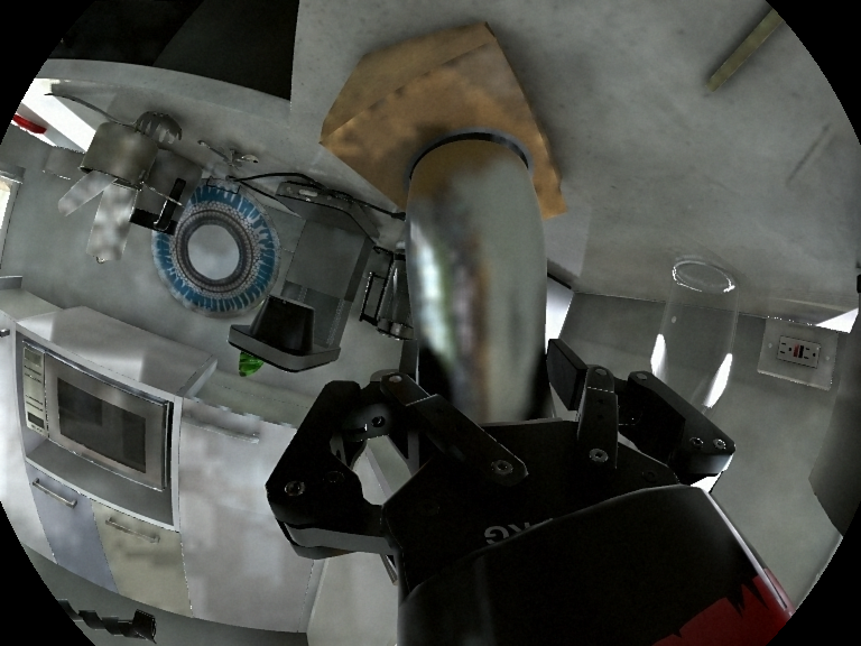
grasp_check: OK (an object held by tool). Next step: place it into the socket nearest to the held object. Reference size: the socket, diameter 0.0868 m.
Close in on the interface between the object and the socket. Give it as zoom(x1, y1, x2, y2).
zoom(250, 10, 670, 430)
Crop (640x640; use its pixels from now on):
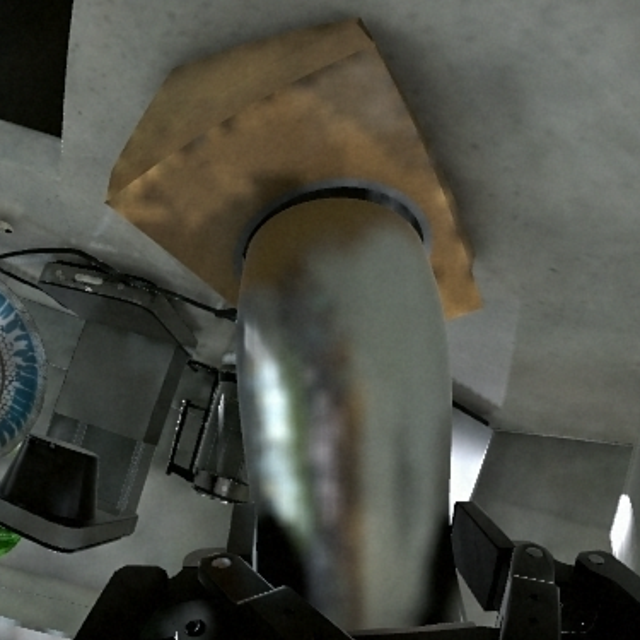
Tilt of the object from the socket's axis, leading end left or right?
right
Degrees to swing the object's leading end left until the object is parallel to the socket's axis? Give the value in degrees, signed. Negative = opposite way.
7
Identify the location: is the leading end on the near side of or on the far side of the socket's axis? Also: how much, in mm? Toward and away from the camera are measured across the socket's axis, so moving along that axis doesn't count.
near side, 8.1 mm
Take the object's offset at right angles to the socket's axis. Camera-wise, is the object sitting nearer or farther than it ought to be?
nearer
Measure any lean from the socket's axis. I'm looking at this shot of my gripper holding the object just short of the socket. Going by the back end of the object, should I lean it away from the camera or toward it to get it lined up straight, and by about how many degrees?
Toward the camera, 3°
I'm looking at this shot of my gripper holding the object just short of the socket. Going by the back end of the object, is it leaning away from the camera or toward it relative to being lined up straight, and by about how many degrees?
Away from the camera, 3°
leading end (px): (335, 257)
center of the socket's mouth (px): (334, 258)
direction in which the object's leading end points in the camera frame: [0.00, -0.97, 0.25]
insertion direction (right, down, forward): [-0.10, -0.94, 0.34]
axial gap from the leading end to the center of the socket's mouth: 6.7 mm
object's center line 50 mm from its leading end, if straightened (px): (356, 345)
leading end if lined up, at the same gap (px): (337, 268)
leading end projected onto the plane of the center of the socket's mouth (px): (332, 247)
